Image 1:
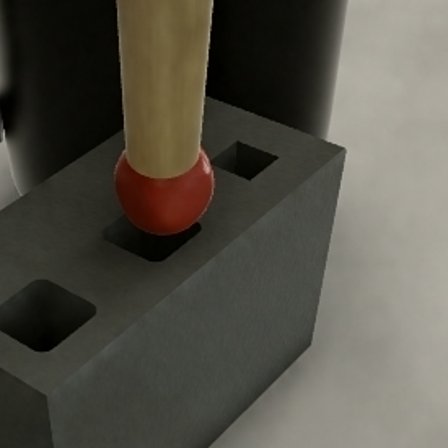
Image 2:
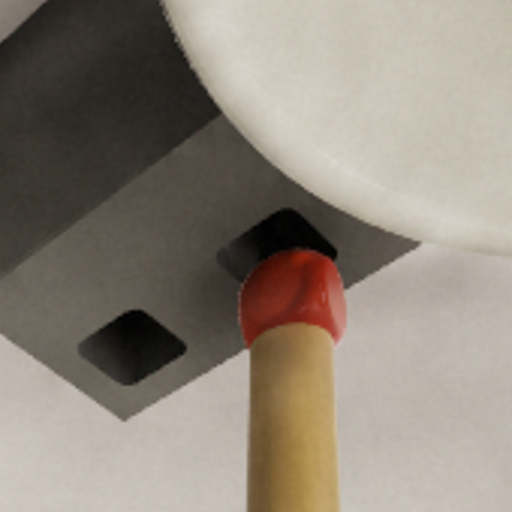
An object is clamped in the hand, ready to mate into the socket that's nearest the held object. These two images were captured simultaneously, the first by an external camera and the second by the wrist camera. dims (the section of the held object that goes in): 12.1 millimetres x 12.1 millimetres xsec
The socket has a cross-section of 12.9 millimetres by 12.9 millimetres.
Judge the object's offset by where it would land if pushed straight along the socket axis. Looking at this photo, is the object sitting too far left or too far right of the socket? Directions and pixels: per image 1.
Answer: It's sitting too far right.
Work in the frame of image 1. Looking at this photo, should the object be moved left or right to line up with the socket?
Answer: It should be moved left.
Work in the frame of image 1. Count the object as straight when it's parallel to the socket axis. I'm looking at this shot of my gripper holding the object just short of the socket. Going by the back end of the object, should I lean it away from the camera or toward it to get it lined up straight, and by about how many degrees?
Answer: Away from the camera, 9°
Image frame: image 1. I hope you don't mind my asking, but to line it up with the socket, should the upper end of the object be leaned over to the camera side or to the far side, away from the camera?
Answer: Far side
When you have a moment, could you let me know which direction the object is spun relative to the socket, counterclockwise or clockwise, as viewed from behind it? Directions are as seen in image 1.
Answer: Clockwise
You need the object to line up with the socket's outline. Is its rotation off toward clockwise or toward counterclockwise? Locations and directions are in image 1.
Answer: It's off toward clockwise.
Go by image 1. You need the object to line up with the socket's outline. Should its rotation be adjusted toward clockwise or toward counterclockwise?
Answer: It should be adjusted toward counterclockwise.
